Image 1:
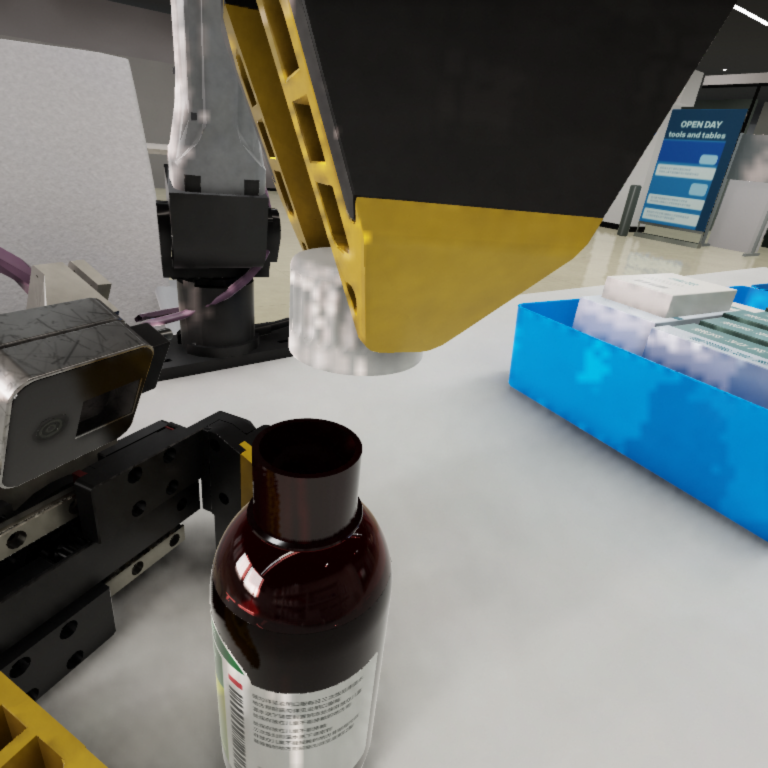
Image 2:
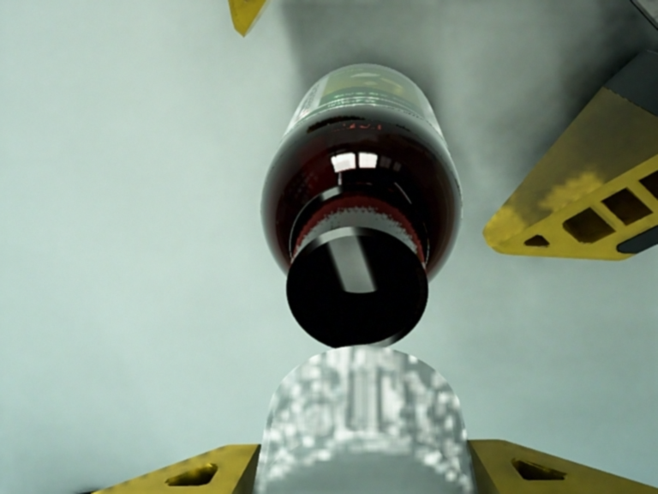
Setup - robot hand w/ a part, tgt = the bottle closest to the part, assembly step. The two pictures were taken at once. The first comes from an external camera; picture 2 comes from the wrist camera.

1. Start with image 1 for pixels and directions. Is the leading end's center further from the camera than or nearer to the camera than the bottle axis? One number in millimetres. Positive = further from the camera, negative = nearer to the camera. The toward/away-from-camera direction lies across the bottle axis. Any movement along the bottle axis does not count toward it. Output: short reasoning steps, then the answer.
Image 1: leading end at (356, 348), bottle at (308, 445)
Image 2: leading end at (364, 427), bottle at (356, 292)
Let g be the gap along the axis, d the offset away from image 1's camera, and s the offset to the right in image 1
s ≈ 9.8 mm
In image 1 it looks 21.6 mm out along the axis: 0.84 g + 0.54 d - 0.03 s = 21.6
In image 2 it looks 2.1 mm across the axis (right is positive): 0.99 d - 0.17 s = 2.1
Solving: g = 23.6 mm, d = 3.8 mm
Answer: 3.8
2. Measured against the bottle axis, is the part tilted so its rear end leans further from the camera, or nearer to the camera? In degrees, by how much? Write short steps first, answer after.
Leading end at (356, 348)
10 mm back along its center line: (359, 305)
If it were straight, that would be at (359, 305)
The difference has a component of 0.1 px further from the camera
At about 1.35 px/mm, that's 0.1 / 1.35 = 0.1 mm
Its rear end leans asin(0.1 / 10) = 1° that way, so its leading end points nearer to the camera
Answer: 1 degree further
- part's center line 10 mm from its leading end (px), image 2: (364, 476)
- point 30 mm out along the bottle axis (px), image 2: (351, 399)
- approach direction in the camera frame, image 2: [0.06, -0.42, 0.91]
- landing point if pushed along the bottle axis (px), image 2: (365, 341)
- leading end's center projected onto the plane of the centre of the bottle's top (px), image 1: (349, 438)
